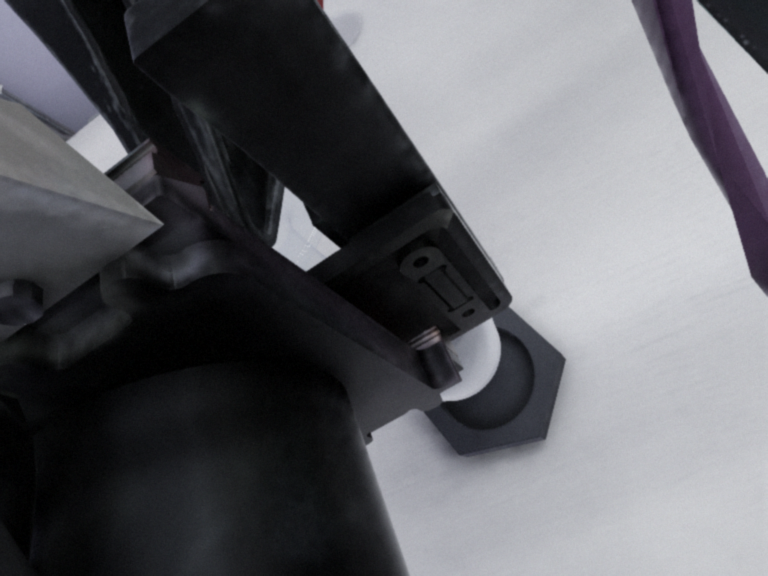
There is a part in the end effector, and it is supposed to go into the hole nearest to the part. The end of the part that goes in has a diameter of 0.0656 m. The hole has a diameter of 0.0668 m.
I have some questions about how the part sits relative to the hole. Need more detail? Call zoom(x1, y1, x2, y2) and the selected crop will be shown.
zoom(220, 140, 620, 540)
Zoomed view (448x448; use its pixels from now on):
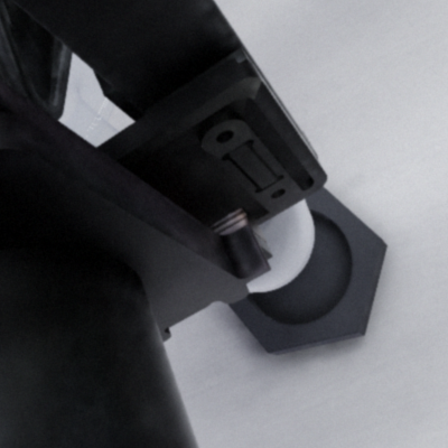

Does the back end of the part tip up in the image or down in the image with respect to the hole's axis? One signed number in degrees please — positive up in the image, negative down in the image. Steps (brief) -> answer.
Leading end at (260,236)
50 mm back along its center line: (225,213)
If it were straight, that would be at (224,213)
The difference has a component of 0.6 px down in the image
At about 1.93 px/mm, that's 0.6 / 1.93 = 0.3 mm
Its back end leans asin(0.3 / 50) = 0° that way
=> 0

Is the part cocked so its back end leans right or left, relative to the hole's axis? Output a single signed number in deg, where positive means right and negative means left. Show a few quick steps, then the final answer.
Leading end at (260,236)
50 mm back along its center line: (225,213)
If it were straight, that would be at (224,213)
The difference has a component of 0.6 px right
At about 1.86 px/mm, that's 0.6 / 1.86 = 0.3 mm
Its back end leans asin(0.3 / 50) = 0° that way
=> 0

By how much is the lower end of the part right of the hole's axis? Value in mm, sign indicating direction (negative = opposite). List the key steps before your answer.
Leading end at (260,236), hole at (292,264)
Gap along the axis ≈ 16.3 mm
Pushed straight in, it lands at (270,243)
Its miss has a component of 20.9 px left
Scale that way ≈ 1.66 px/mm
Offset = 20.9 / 1.66 = 12.6 mm
=> -12.6

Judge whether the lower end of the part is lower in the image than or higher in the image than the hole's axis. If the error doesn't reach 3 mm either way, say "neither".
higher

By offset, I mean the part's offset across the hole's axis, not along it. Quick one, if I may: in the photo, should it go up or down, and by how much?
Down, 13.8 mm
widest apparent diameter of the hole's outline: 117 px
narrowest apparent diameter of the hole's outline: 112 px
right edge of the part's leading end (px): (314,229)
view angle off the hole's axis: 21 degrees
